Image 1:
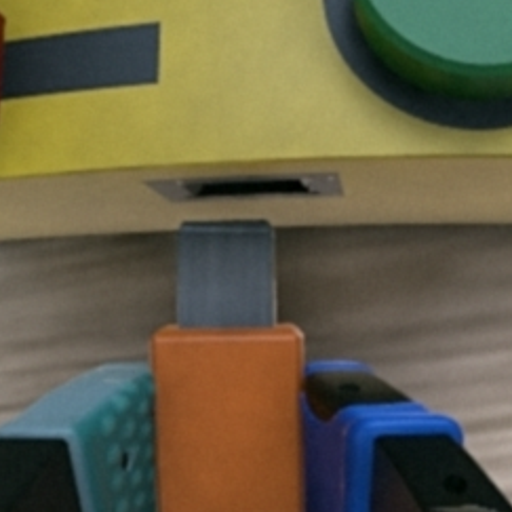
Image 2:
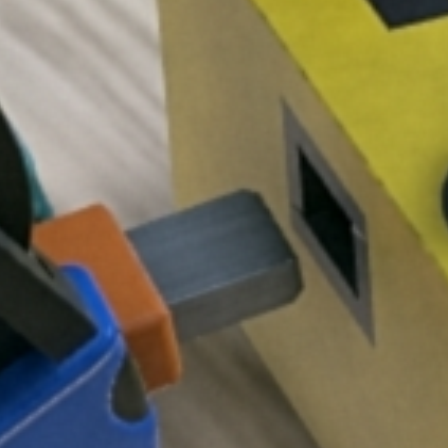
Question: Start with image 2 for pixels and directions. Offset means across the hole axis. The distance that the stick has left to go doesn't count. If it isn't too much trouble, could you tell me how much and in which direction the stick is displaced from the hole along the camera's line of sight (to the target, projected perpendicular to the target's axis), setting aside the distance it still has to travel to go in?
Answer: 4.6 mm away from the camera
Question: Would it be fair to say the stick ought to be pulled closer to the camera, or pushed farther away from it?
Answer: pulled
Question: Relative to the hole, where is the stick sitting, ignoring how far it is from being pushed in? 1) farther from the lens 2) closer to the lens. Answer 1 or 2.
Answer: 1
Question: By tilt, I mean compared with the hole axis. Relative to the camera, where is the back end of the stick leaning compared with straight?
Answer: Away from the camera
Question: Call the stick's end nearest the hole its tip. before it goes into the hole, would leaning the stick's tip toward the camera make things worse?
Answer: yes
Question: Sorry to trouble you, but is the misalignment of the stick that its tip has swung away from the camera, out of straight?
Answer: No
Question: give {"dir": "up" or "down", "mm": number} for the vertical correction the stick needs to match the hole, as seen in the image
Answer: {"dir": "up", "mm": 0.7}
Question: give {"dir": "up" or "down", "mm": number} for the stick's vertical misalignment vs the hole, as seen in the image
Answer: {"dir": "down", "mm": 0.7}
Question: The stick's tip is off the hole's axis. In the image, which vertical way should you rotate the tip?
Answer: Down
